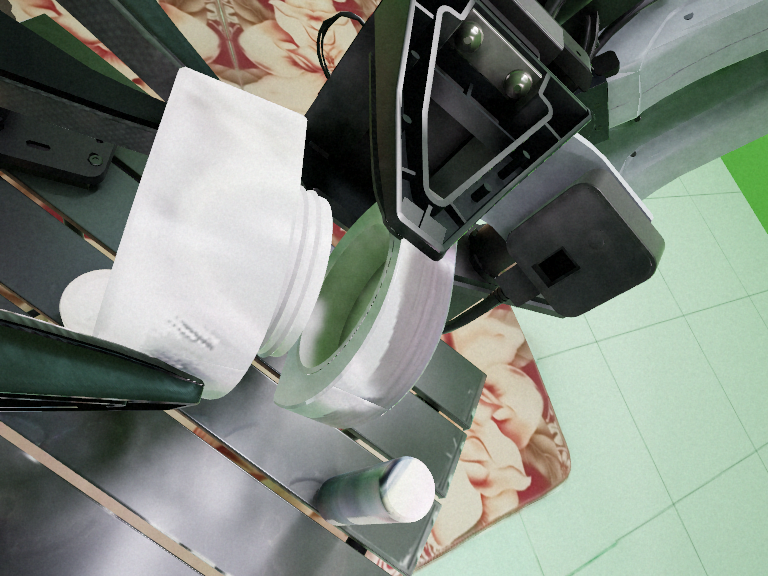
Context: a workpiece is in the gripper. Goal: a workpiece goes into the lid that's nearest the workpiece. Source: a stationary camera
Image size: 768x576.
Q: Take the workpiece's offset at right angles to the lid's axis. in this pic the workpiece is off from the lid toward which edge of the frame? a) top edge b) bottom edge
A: b

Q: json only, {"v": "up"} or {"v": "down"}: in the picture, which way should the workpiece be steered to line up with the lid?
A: {"v": "up"}

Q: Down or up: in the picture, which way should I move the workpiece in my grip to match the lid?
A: up

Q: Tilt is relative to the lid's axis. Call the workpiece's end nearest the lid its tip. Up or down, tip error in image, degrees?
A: Up 11°

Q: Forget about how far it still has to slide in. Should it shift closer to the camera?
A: No

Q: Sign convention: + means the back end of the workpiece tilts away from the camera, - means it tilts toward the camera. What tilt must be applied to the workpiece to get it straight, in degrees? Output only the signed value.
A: +5

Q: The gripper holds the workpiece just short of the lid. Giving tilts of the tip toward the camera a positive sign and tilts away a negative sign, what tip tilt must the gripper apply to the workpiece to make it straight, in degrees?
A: +5°

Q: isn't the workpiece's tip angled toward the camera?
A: no
